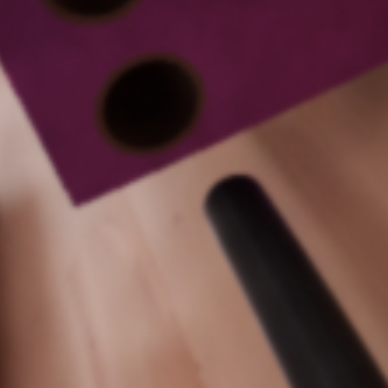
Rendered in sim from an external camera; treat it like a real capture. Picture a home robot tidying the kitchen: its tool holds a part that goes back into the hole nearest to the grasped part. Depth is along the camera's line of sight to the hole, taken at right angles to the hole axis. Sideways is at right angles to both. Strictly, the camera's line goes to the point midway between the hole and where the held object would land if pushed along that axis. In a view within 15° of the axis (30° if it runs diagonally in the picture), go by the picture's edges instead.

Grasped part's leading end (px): [227, 192]
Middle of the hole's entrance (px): [151, 106]
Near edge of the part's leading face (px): [214, 172]
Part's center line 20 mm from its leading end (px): [302, 321]
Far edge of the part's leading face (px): [238, 210]
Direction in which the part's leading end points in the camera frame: [-0.13, -0.53, 0.84]
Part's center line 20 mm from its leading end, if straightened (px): [308, 319]
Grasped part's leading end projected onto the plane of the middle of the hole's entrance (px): [176, 116]
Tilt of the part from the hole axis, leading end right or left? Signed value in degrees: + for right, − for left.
1.5
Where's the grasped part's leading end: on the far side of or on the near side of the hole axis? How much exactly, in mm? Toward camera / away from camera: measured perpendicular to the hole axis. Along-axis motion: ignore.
Far side, 3.6 mm
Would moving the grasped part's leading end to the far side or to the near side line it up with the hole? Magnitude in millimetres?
Near side, 3.6 mm
